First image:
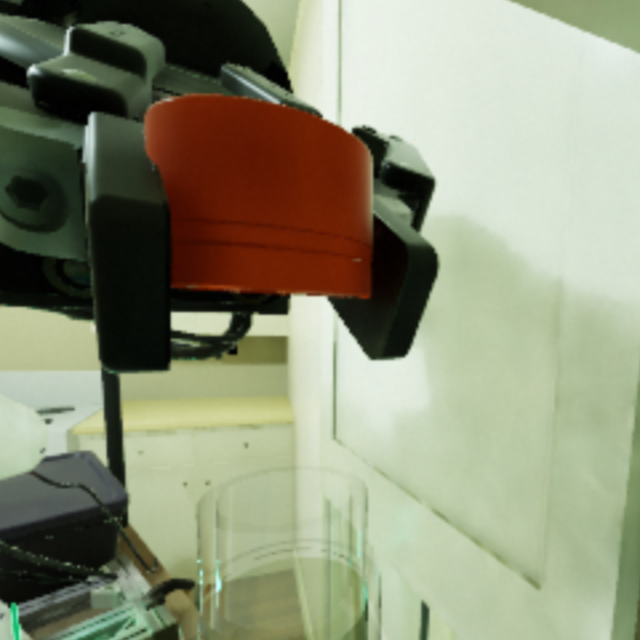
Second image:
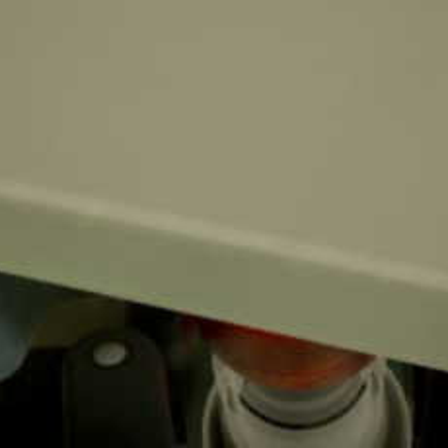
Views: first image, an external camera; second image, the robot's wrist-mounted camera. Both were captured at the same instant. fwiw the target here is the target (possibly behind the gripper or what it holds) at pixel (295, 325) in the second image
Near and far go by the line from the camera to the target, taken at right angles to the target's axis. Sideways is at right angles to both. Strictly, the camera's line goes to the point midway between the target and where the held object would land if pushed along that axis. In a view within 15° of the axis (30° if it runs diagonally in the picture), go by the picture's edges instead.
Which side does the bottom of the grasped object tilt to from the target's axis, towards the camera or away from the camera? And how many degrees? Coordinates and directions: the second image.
1 degree towards
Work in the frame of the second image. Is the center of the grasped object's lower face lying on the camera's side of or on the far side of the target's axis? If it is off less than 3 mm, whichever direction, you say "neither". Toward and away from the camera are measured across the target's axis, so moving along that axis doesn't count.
Camera's side
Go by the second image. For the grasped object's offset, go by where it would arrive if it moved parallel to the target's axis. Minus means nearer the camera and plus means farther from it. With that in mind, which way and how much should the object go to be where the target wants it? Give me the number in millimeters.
+4.1 mm
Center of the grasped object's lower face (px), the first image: (271, 292)
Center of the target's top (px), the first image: (287, 493)
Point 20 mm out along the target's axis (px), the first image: (286, 374)
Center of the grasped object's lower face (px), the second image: (296, 285)
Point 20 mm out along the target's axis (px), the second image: (291, 287)
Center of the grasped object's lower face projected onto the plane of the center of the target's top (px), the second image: (302, 348)
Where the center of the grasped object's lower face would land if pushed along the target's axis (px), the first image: (273, 486)
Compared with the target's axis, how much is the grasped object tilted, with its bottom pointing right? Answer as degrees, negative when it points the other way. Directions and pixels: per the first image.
0
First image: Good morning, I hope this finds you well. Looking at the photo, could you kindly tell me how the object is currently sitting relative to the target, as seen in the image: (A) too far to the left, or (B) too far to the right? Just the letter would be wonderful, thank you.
A
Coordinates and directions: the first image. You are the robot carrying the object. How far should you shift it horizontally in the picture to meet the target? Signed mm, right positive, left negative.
+2.2 mm
